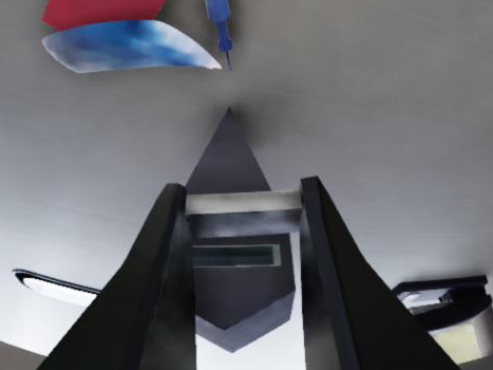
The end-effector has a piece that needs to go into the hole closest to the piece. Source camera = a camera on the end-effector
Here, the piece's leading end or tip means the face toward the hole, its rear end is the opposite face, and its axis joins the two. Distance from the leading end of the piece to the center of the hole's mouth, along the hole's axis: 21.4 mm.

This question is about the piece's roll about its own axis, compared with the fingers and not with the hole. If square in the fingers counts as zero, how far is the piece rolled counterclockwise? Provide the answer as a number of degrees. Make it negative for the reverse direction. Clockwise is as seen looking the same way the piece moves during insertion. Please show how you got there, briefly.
Across its leading end, its midline runs from [192, 228] to [303, 222]
Square in the fingers, that would run from [192, 226] to [303, 224]
So it's rolled about 3° counterclockwise
Answer: 3

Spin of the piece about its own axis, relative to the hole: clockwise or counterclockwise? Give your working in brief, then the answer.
Across its leading end, its midline runs from [192, 228] to [303, 222]
Matched to the hole, that would run from [192, 226] to [303, 223]
So it's rolled about 2° counterclockwise
Answer: Counterclockwise

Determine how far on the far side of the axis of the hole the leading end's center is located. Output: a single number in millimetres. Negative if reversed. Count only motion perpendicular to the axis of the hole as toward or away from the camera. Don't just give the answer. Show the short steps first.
Leading end at [247, 226], hole at [224, 256]
Gap along the axis ≈ 21.4 mm
Pushed straight in, it lands at [250, 262]
Its miss has a component of 8.7 px toward the camera
Scale that way ≈ 2.71 px/mm
Offset = 8.7 / 2.71 = 3.2 mm
Answer: -3.2

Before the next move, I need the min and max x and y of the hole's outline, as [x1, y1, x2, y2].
[175, 245, 274, 265]

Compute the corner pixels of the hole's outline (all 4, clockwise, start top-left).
[177, 246], [272, 245], [274, 264], [175, 265]

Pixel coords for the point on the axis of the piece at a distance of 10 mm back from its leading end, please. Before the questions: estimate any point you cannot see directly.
[246, 204]

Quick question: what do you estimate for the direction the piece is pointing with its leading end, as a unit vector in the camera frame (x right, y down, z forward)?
[-0.01, 0.79, 0.62]
